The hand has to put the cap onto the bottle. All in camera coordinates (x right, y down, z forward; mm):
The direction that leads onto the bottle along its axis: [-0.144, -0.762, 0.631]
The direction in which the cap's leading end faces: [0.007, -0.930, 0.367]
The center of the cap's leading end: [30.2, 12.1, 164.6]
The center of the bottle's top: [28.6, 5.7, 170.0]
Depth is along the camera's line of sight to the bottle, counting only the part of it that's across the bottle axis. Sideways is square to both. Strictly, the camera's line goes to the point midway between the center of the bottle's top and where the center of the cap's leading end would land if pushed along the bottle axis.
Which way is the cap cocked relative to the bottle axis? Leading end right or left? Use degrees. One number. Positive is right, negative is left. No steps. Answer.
13.4
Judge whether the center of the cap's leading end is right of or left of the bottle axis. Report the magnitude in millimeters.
0.4 mm right
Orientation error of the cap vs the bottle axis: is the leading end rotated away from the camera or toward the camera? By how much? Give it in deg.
15.0 deg toward
